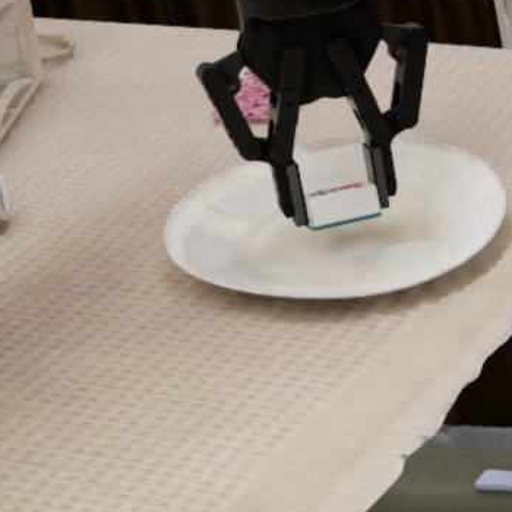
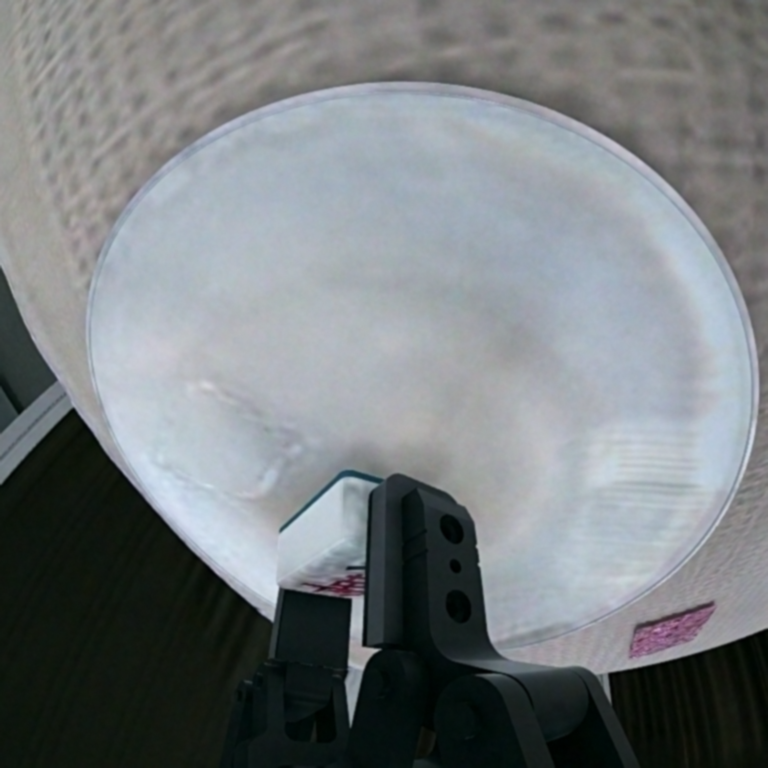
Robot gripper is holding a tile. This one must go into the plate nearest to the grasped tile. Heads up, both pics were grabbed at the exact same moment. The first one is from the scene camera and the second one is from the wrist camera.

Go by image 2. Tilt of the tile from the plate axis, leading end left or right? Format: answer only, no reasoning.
left
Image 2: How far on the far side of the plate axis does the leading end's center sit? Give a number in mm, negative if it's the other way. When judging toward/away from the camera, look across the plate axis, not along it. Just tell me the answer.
+1.4
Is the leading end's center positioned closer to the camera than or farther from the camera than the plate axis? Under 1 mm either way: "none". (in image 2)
farther
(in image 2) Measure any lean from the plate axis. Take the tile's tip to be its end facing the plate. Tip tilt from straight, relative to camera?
6° toward the camera.
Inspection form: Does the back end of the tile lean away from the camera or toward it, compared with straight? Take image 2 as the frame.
The back end leans 6° away from the camera.
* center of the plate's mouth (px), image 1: [340, 229]
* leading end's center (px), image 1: [342, 220]
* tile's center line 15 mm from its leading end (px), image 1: [337, 196]
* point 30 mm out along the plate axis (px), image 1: [334, 182]
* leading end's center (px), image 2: [359, 515]
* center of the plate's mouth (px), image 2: [368, 500]
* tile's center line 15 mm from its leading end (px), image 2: [361, 565]
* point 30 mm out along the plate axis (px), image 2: [342, 593]
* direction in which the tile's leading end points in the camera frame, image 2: [-0.07, -0.69, 0.72]
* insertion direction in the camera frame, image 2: [0.19, -0.57, 0.80]
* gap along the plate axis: 5.3 mm
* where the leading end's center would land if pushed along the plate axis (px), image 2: [363, 501]
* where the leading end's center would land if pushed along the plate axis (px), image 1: [343, 229]
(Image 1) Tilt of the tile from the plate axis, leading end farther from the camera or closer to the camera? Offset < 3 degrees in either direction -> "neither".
closer
